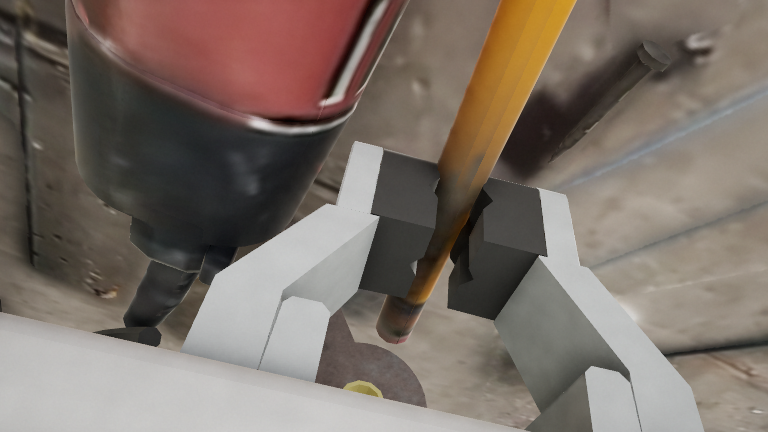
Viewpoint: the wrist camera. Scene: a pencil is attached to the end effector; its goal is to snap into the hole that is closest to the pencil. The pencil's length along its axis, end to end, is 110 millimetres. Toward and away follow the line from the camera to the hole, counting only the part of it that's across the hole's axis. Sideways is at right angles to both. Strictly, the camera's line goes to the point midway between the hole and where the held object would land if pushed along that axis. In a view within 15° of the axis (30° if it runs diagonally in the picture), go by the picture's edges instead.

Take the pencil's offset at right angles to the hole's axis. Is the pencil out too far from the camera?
Yes
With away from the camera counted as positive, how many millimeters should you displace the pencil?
-4.4 mm
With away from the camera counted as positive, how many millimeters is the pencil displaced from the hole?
4.4 mm
